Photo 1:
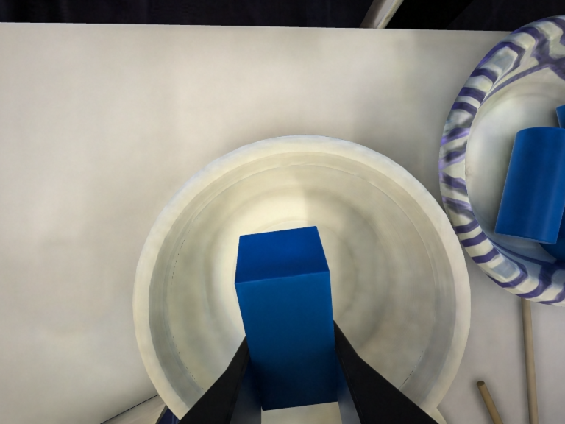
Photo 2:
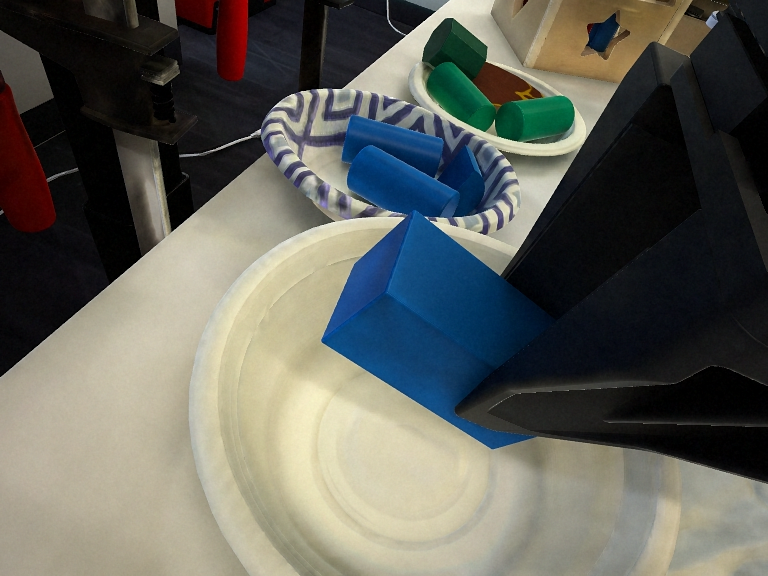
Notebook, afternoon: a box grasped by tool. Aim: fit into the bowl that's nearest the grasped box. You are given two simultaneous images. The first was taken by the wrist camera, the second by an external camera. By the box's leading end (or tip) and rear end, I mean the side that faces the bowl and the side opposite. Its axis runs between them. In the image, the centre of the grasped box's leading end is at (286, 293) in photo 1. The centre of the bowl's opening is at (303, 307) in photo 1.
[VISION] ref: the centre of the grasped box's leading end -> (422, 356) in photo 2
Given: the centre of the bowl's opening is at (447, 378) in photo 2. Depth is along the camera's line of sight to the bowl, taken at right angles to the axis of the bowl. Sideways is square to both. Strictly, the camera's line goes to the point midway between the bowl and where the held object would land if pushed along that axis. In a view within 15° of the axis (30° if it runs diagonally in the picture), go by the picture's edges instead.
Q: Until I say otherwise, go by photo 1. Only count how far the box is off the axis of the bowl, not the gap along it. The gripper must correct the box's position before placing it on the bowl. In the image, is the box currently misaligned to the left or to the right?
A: To the left

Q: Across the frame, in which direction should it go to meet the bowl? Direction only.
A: right

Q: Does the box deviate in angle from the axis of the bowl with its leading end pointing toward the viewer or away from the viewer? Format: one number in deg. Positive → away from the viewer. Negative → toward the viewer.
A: -24

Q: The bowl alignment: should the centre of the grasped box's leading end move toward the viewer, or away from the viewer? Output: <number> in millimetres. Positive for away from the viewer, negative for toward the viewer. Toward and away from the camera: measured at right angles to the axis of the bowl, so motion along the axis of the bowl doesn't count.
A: 12.1

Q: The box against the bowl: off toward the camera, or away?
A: toward the camera
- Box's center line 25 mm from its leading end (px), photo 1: (291, 340)
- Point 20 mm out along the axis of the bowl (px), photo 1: (307, 323)
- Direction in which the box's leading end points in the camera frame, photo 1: [-0.05, -0.44, 0.90]
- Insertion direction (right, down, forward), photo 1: [-0.02, -0.04, 1.00]
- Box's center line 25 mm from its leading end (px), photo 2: (484, 322)
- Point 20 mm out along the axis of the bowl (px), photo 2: (468, 344)
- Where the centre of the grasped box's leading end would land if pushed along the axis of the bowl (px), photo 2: (409, 383)
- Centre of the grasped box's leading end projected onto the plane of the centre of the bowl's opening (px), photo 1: (285, 284)
